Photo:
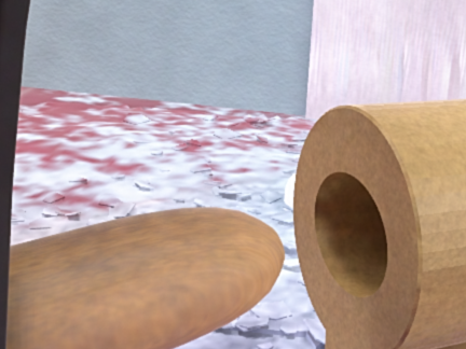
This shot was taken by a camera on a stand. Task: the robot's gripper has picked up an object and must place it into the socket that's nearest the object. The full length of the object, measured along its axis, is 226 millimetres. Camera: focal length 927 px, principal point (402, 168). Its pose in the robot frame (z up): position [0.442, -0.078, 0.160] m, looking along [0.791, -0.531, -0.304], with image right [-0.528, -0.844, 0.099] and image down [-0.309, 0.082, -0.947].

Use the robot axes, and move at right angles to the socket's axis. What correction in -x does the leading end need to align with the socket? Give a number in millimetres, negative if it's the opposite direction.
-9
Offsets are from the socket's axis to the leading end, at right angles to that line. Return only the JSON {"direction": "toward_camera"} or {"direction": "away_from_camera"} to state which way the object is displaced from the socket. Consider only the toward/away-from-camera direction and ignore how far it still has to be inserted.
{"direction": "toward_camera"}
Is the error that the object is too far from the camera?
No
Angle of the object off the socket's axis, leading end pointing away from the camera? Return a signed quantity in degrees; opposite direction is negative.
-3
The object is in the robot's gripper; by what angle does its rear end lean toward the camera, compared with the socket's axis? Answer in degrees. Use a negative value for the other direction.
-3
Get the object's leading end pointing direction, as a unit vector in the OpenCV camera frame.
[0.84, -0.23, 0.48]
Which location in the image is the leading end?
(278, 244)
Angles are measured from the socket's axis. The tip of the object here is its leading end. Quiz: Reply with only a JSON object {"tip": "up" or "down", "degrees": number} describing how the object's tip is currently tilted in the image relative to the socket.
{"tip": "up", "degrees": 8}
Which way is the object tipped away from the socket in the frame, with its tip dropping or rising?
rising
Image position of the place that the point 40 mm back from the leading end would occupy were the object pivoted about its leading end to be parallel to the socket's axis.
(57, 274)
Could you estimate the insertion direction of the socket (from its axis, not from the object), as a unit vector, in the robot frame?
[0.00, -1.00, 0.00]
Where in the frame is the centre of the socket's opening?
(348, 234)
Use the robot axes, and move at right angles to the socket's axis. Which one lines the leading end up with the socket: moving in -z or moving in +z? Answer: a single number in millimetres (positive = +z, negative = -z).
-4
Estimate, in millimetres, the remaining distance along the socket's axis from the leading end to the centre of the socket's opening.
20 mm
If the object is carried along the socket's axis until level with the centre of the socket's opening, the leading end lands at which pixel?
(371, 231)
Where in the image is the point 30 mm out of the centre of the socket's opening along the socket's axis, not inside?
(212, 252)
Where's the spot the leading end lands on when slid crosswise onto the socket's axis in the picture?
(257, 246)
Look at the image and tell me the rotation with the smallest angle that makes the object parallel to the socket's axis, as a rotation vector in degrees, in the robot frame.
[9, 0, 0]
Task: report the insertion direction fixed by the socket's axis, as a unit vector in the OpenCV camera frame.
[0.84, -0.08, 0.53]
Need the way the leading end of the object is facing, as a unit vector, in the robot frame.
[0.01, -0.99, 0.15]
